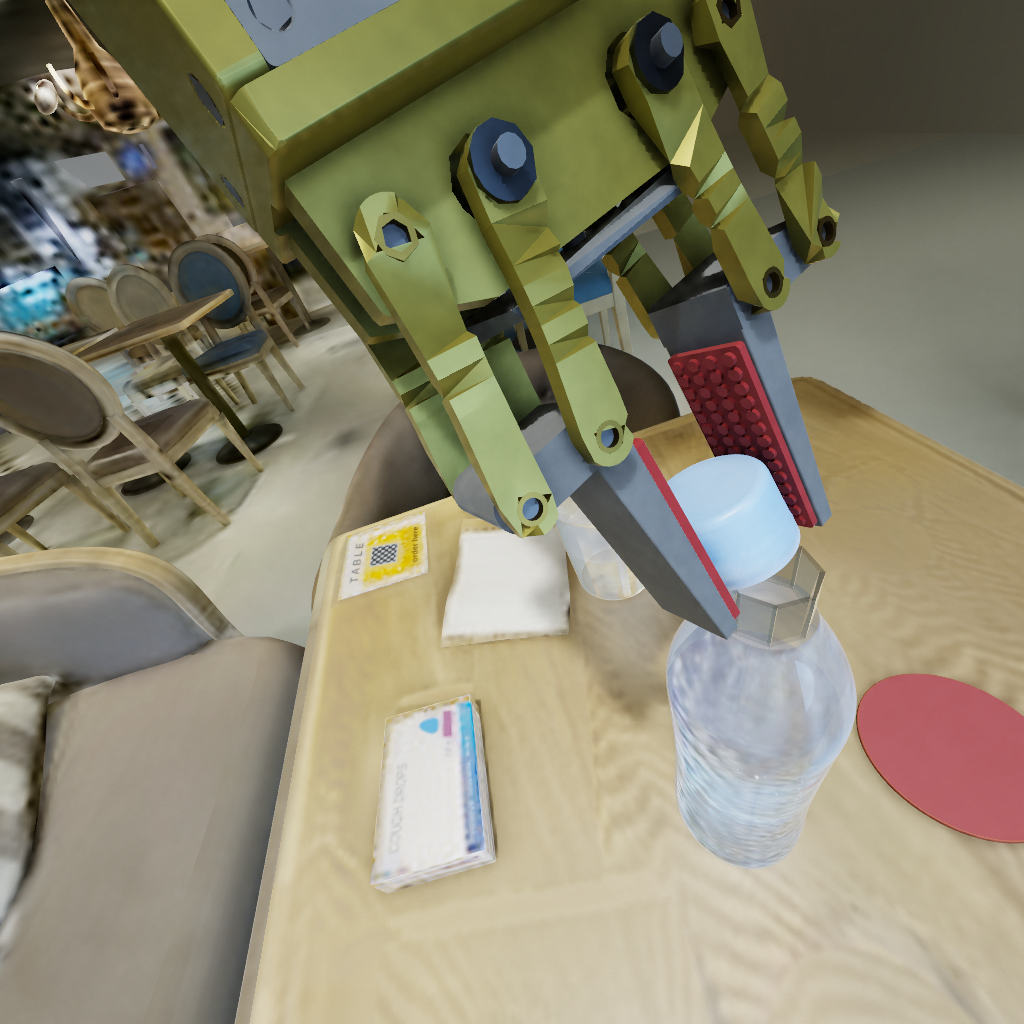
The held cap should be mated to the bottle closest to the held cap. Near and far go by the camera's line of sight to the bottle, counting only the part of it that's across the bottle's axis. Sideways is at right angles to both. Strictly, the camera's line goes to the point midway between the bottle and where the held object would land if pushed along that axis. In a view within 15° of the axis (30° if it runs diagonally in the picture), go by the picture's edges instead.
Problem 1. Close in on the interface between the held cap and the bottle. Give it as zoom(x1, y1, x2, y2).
zoom(610, 380, 870, 640)
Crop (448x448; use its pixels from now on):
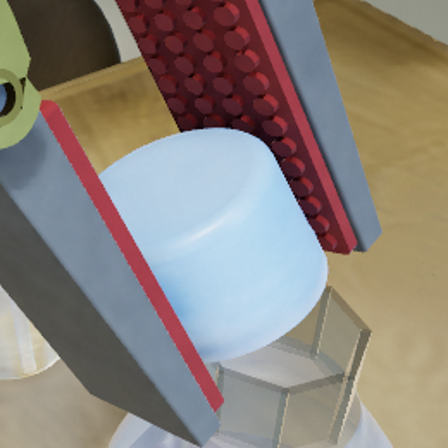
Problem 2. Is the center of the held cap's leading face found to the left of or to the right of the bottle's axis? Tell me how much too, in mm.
left, 9 mm
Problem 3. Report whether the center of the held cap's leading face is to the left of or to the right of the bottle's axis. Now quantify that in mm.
left, 9 mm
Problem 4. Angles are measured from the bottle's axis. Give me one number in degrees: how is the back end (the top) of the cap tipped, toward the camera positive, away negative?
-3°
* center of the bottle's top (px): (275, 328)
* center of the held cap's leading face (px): (217, 293)
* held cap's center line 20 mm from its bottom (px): (164, 199)
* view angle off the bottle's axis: 41 deg
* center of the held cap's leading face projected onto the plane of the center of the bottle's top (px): (214, 330)
